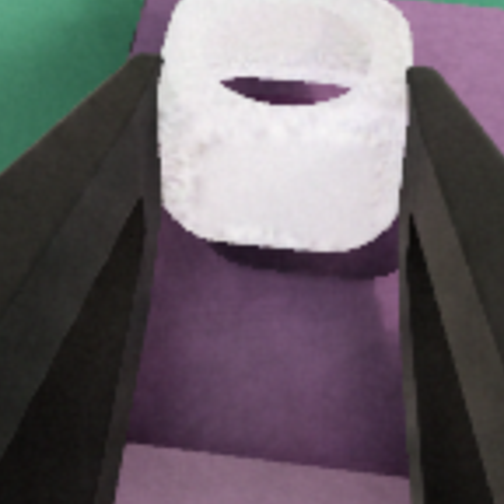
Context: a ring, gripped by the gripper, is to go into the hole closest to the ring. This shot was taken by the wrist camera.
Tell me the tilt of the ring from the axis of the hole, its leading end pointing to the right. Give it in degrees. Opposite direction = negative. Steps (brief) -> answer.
Leading end at [282, 152]
10 mm back along its center line: [285, 85]
If it were straight, that would be at [288, 86]
The difference has a component of 2.8 px to the left
At about 9.32 px/mm, that's 2.8 / 9.32 = 0.3 mm
Its rear end leans asin(0.3 / 10) = 2° that way, so its leading end points to the right
=> 2
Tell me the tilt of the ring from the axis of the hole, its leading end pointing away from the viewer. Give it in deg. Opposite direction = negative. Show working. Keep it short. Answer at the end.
If it were straight, the ring would be seen about 44° from end-on
It's seen about 44° from end-on
Its rear end leans 44 - 44 = 0°
=> 0
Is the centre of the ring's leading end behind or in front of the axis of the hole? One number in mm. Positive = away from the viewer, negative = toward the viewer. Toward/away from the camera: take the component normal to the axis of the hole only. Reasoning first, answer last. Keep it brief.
Leading end at [282, 152], hole at [309, 178]
Gap along the axis ≈ 14.2 mm
Pushed straight in, it lands at [275, 236]
Its miss has a component of 62.0 px toward the viewer
Scale that way ≈ 6.38 px/mm
Offset = 62.0 / 6.38 = 9.7 mm
=> -9.7
